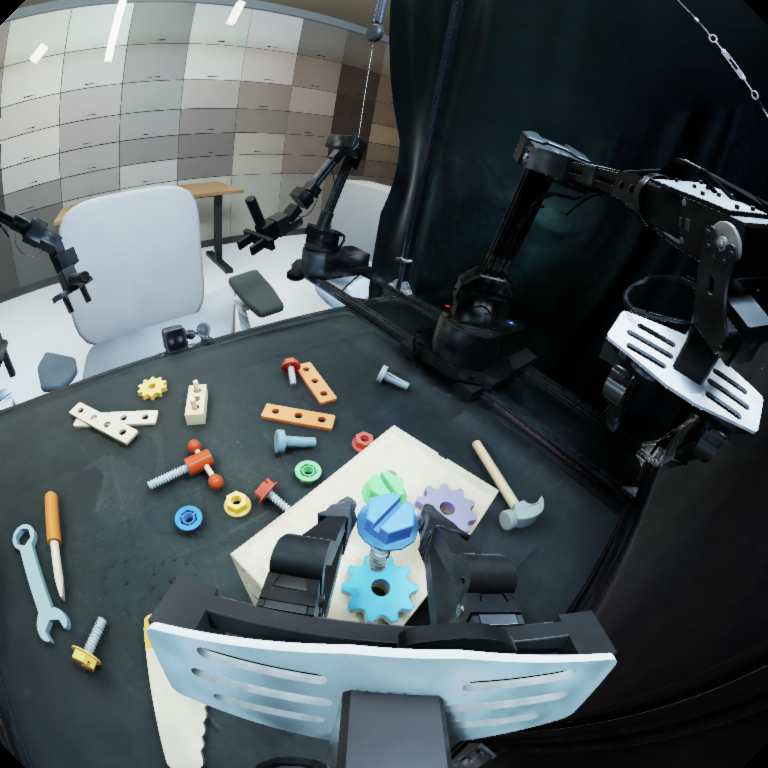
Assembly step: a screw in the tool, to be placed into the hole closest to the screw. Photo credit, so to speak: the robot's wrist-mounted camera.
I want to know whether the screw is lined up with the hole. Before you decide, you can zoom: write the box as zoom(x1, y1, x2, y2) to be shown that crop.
zoom(320, 520, 420, 620)
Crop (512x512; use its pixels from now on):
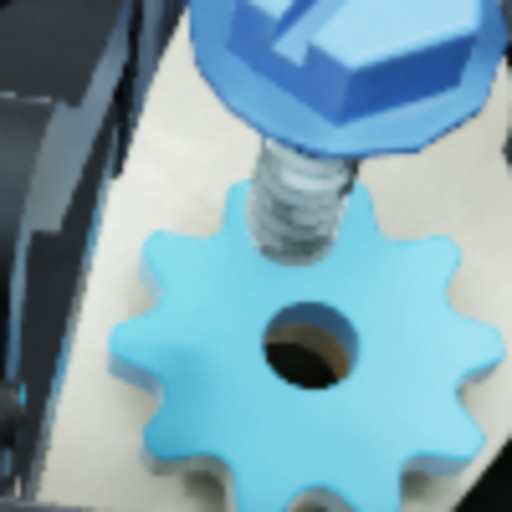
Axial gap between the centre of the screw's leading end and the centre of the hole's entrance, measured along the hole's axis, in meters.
0.029 m
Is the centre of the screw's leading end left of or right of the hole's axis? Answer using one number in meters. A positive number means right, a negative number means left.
-0.008
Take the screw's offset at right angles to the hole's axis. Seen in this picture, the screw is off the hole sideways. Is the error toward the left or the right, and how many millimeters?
Toward the left, 8 mm
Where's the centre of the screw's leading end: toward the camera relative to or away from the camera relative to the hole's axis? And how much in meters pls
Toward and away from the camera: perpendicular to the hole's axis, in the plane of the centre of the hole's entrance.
Away, 0.002 m
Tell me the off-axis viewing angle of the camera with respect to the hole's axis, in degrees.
23°
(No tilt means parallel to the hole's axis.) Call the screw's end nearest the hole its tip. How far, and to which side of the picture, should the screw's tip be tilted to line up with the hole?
2° to the left
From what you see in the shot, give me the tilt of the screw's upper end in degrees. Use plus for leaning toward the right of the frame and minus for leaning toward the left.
-2°
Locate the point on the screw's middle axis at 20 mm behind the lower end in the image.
(314, 153)
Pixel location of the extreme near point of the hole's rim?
(294, 386)
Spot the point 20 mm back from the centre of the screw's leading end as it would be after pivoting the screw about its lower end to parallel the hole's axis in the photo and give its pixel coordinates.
(317, 164)
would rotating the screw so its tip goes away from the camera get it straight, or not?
yes
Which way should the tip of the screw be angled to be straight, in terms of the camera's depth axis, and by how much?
Away from the camera, 3°
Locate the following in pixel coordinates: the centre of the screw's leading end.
(292, 232)
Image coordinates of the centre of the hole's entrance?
(311, 345)
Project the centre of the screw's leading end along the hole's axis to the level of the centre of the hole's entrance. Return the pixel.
(261, 314)
